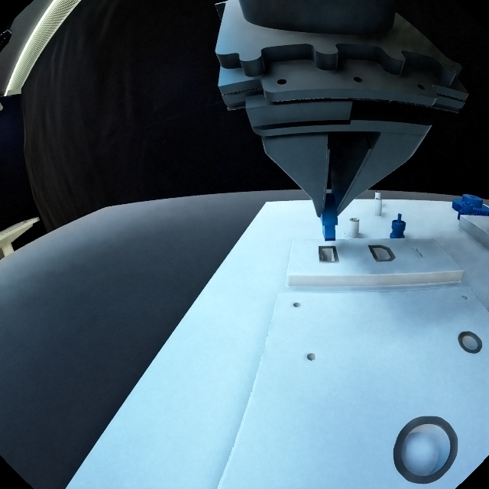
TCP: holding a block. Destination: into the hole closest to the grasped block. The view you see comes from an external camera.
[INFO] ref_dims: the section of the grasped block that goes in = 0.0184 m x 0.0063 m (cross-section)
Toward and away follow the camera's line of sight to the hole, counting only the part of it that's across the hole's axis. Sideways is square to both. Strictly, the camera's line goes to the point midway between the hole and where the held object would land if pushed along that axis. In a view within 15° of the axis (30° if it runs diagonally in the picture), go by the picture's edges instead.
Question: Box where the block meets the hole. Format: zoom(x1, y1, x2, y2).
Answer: zoom(280, 180, 380, 280)
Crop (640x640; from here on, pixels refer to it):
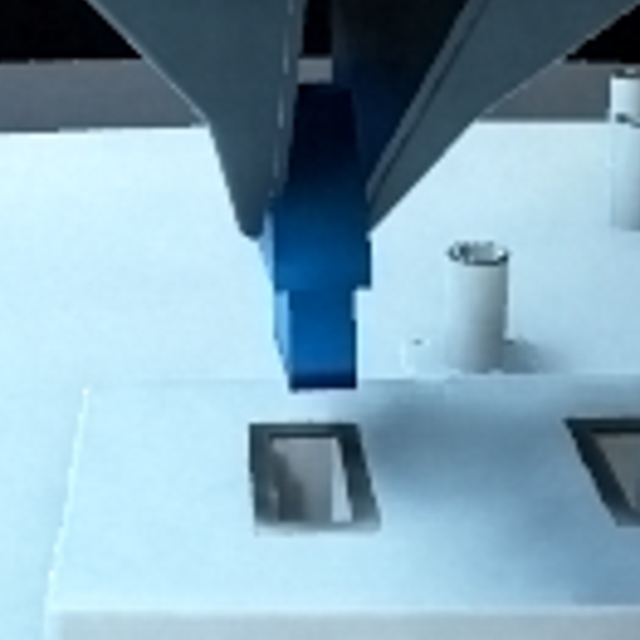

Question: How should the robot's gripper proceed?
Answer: Tilt the block's top 5 degrees to the near side, pivoting on its bottom. Twist it 2 degrees clockwise, as seen from its top. Shift the block 2.1 mm to the near side. Then slide it straight in.

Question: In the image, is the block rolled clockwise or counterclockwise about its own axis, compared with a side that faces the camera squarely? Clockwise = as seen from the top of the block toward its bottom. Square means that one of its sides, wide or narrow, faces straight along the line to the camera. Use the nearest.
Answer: Counterclockwise

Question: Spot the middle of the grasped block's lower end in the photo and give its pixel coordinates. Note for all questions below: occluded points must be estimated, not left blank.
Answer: (312, 360)

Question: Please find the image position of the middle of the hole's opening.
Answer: (309, 473)

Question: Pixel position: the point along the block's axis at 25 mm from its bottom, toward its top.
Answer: (303, 106)

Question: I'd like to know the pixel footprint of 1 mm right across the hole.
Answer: 9.7

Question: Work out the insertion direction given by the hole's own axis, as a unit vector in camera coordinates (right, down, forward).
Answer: [0.13, 0.91, 0.40]

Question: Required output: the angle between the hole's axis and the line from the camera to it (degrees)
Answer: 63 degrees

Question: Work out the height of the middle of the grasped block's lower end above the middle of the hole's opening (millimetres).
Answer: 11.3 mm

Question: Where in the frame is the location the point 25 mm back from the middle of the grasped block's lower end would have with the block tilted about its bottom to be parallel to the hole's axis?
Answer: (310, 110)

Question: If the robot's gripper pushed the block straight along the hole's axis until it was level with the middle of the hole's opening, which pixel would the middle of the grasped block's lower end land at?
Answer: (310, 464)
